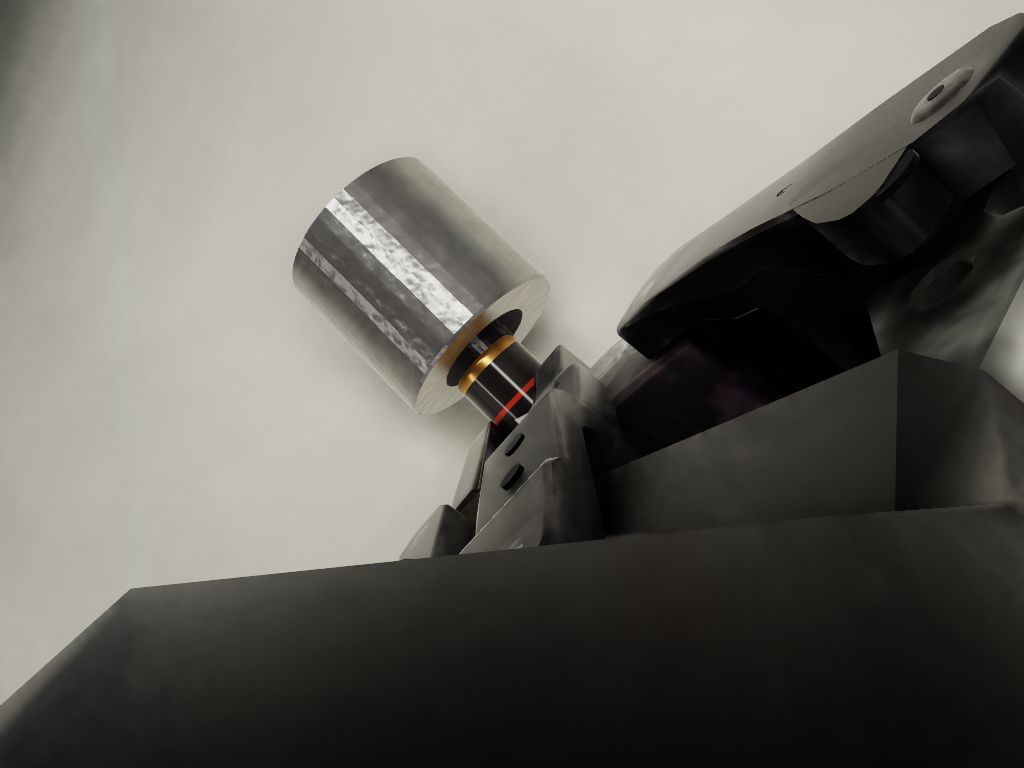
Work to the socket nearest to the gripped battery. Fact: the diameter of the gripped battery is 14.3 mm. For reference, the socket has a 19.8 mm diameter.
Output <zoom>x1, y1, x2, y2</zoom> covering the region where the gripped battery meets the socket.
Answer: <zoom>420, 280, 590, 450</zoom>
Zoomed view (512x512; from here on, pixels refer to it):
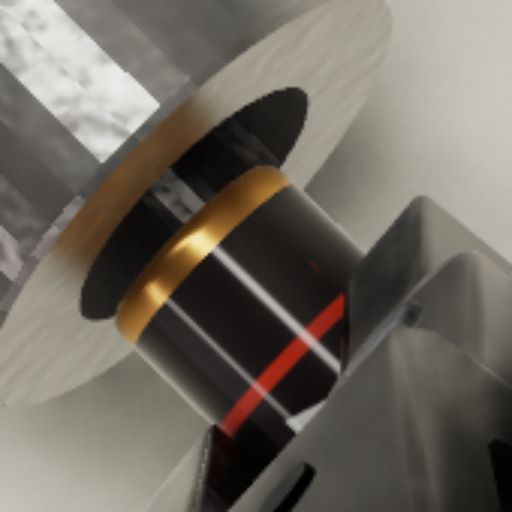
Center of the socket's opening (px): (195, 206)
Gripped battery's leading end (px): (187, 240)
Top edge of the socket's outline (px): (307, 91)
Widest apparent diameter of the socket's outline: 315 px
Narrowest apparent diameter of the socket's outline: 87 px
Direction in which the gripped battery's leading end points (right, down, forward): [-0.71, -0.69, 0.10]
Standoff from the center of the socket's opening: 2 mm
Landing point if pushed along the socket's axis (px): (168, 221)
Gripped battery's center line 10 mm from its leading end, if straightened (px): (302, 353)
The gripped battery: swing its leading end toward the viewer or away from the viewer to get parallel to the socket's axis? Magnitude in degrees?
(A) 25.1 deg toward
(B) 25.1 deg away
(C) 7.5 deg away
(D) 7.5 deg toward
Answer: C
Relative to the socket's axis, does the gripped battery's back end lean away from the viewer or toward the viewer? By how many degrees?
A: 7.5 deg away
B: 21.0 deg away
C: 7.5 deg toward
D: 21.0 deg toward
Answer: A
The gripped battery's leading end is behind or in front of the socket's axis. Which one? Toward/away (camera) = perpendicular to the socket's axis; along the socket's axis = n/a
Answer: In front
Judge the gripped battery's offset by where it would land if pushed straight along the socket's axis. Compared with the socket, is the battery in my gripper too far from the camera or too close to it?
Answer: It's too close to the camera.
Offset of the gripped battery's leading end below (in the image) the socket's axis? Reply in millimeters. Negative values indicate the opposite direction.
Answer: 2
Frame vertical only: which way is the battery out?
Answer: Toward the bottom
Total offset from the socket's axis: 3 mm
